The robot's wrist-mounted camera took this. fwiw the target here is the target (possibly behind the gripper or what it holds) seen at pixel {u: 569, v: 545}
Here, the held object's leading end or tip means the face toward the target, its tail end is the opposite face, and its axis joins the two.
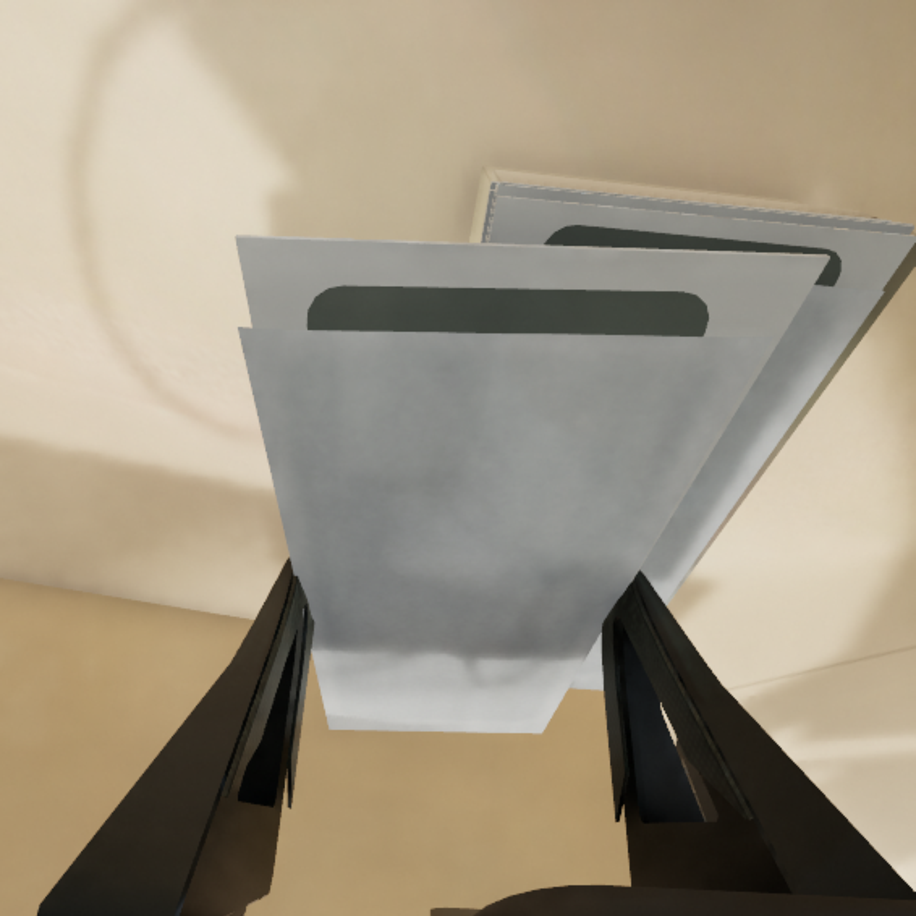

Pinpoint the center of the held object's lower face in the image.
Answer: (460, 599)
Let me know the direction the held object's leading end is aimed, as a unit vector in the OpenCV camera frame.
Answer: [0.01, -0.73, 0.68]
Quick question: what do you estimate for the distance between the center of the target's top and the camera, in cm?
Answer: 16.8 cm
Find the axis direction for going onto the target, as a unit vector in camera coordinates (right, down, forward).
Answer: [0.03, -0.68, 0.73]
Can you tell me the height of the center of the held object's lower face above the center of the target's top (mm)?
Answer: 26.3 mm
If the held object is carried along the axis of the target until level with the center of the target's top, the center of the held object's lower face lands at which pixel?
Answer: (455, 530)
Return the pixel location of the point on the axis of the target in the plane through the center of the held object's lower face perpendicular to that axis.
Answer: (590, 614)
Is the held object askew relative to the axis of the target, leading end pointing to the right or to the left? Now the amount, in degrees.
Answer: right, 1°
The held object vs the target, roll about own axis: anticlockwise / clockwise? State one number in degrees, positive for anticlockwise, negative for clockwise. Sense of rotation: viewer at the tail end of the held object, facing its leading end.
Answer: 3
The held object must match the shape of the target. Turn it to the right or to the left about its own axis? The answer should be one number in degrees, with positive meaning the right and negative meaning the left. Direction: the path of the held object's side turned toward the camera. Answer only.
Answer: 3
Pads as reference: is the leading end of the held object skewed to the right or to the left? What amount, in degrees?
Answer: Unclear from this view: somewhere between 31° left and 17° right. A closer look or another angle would help.
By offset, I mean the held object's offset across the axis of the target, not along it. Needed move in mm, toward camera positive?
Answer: -15.2 mm
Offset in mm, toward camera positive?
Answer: 15.2 mm
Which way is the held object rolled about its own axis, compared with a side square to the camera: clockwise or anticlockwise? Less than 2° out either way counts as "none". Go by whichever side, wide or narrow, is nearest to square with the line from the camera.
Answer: clockwise
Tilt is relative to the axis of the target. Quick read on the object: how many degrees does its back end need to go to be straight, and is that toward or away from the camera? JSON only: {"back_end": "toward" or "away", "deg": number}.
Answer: {"back_end": "toward", "deg": 4}
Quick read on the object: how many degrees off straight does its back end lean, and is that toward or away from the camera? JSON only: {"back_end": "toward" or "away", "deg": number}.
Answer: {"back_end": "away", "deg": 4}
